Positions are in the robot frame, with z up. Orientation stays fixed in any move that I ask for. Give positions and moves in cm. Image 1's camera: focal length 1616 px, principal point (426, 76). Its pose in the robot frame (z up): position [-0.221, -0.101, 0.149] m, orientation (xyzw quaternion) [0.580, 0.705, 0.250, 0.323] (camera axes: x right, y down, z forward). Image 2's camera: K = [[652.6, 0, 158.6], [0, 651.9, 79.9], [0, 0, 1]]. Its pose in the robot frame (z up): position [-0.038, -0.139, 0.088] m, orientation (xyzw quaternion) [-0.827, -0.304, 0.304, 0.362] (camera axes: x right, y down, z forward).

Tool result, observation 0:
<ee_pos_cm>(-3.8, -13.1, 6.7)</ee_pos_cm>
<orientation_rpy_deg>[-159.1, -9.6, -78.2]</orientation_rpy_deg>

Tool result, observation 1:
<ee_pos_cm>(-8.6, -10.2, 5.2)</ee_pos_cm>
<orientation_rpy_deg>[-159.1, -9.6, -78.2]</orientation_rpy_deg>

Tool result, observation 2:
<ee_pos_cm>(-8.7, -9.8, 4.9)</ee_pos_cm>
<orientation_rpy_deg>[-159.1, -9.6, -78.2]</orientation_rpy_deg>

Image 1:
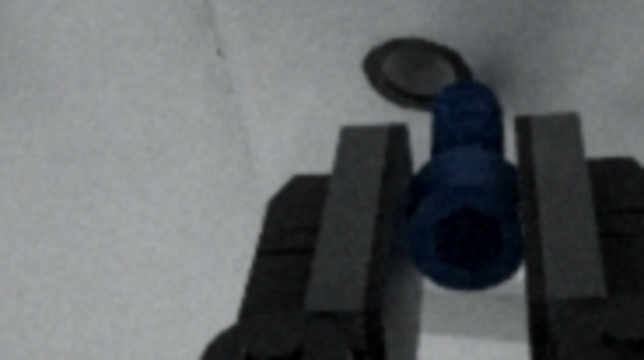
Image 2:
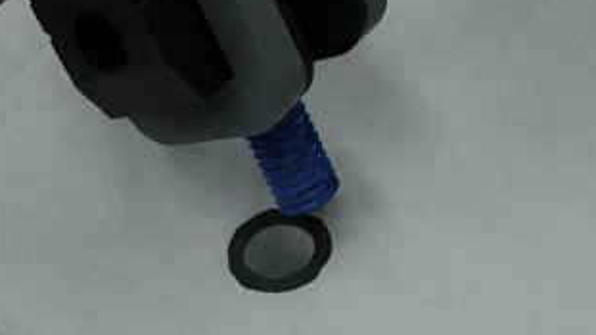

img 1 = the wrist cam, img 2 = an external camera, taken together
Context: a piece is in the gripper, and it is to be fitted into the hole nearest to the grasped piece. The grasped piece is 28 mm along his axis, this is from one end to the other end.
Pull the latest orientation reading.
[-159.1, -9.6, -78.2]
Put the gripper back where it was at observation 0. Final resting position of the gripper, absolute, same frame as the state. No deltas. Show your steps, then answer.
Now at (-8.7, -9.8, 4.9)
Move by (4.9, -3.3, 1.8)
x: -8.7 + 4.9 = -3.8
y: -9.8 - 3.3 = -13.1
z: 4.9 + 1.8 = 6.7
Answer: (-3.8, -13.1, 6.7)
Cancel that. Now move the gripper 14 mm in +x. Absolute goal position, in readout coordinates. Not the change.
(-7.3, -9.8, 4.9)
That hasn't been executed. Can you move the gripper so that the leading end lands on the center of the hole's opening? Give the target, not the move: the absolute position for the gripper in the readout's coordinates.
(-8.8, -10.4, 4.6)
